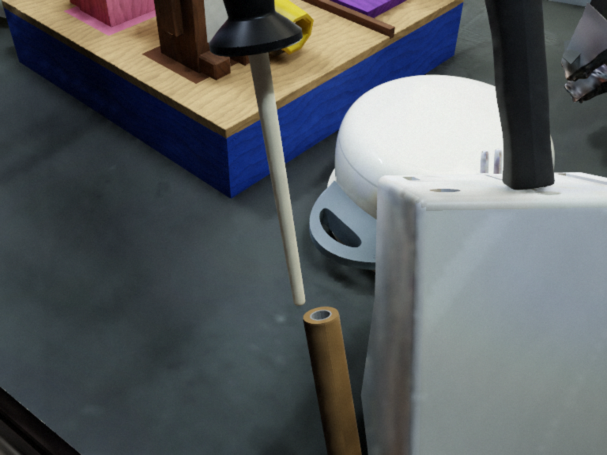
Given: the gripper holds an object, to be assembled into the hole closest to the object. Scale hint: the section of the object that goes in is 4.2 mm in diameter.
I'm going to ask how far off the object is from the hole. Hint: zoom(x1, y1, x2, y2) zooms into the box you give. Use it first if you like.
zoom(250, 230, 370, 350)
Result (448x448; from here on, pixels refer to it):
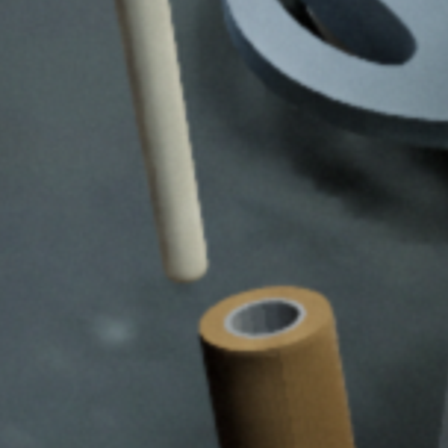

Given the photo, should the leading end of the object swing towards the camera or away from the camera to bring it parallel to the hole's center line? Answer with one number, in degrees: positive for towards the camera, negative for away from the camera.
6

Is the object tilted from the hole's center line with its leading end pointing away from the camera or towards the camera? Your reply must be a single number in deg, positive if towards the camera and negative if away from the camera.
-6

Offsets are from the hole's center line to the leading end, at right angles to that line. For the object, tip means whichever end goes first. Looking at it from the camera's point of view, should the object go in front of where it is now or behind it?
front

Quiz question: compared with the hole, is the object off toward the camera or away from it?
Away from it
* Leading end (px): (186, 275)
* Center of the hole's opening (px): (264, 317)
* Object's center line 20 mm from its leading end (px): (150, 58)
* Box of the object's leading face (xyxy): [164, 263, 209, 287]
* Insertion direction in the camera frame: [0.16, 0.93, 0.34]
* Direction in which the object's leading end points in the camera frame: [0.14, 0.89, 0.43]
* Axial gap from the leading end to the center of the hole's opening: 2.6 mm
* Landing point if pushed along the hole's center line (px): (192, 304)
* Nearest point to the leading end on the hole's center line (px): (260, 289)
